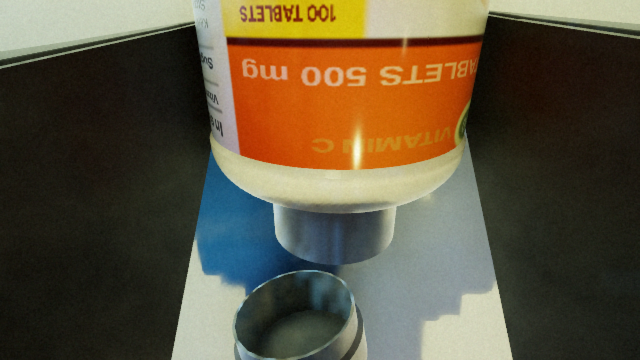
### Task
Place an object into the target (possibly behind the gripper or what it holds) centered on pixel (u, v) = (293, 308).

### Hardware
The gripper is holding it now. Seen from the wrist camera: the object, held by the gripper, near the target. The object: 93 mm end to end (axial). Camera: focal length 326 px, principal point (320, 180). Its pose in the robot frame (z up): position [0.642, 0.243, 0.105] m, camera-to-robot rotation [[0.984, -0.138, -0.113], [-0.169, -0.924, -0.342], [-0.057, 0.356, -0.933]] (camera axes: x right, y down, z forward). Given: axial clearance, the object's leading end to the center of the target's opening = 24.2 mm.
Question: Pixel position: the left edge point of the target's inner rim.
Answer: (234, 322)

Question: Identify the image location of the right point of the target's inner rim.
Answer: (350, 294)

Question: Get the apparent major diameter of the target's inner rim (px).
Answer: 121

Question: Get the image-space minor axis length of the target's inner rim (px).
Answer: 81

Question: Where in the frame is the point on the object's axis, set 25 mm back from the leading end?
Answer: (335, 138)

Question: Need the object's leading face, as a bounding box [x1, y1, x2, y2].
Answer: [275, 197, 393, 264]

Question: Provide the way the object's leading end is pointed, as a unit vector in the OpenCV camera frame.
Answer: [0.00, 0.90, 0.44]

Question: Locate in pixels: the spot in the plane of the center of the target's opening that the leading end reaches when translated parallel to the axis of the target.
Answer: (346, 296)

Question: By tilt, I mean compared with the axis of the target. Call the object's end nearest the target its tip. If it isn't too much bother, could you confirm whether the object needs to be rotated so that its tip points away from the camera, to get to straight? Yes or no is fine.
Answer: No

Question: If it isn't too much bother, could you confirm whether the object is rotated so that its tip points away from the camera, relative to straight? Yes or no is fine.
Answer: Yes

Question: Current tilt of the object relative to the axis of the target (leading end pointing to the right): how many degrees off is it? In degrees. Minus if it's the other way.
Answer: -9

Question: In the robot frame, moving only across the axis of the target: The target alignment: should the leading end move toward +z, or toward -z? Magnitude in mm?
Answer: 2.8 mm +z

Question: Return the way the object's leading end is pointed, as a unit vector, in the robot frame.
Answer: [-0.17, -0.98, -0.09]

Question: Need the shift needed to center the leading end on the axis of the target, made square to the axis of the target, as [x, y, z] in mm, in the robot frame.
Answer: [-15.9, 0.0, 2.8]

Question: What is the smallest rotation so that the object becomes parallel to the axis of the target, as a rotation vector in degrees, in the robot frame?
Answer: [-5, 0, 10]

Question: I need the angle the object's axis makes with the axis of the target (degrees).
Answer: 11
